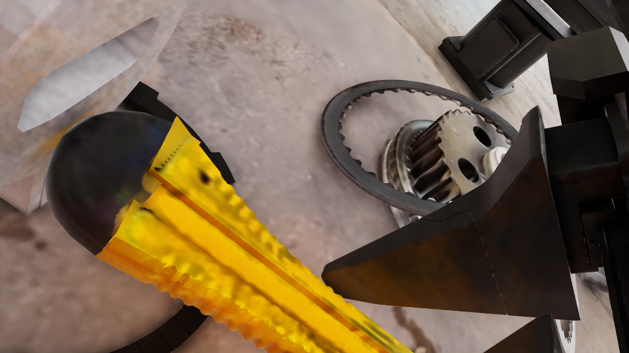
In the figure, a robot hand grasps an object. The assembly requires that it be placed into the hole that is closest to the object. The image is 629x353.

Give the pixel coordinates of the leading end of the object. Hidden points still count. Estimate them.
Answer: [70, 131]
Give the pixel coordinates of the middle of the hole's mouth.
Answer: [96, 70]
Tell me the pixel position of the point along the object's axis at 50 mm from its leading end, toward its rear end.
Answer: [229, 251]
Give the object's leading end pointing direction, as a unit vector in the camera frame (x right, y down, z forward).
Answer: [-0.74, -0.63, -0.23]
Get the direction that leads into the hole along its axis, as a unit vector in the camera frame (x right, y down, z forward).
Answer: [-0.76, -0.62, -0.18]
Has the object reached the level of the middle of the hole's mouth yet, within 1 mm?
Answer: Yes
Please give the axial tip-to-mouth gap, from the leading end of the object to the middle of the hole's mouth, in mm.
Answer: 0.5 mm
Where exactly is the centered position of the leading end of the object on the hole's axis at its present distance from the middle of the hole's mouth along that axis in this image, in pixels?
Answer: [98, 71]
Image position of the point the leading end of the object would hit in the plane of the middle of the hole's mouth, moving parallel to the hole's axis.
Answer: [69, 130]
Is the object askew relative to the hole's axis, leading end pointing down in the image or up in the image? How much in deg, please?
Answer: Up, 1 deg
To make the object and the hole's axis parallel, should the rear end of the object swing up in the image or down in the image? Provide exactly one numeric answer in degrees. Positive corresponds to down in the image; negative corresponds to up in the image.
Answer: -1
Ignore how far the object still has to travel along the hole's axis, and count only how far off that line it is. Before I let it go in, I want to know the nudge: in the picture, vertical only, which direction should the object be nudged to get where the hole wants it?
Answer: Up
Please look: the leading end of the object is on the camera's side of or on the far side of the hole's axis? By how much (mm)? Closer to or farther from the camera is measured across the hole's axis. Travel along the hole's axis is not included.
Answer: Far side, 14.7 mm
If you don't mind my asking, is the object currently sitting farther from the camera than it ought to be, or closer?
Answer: farther
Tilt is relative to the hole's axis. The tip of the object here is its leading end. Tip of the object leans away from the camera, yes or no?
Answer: No
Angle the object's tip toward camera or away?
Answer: away
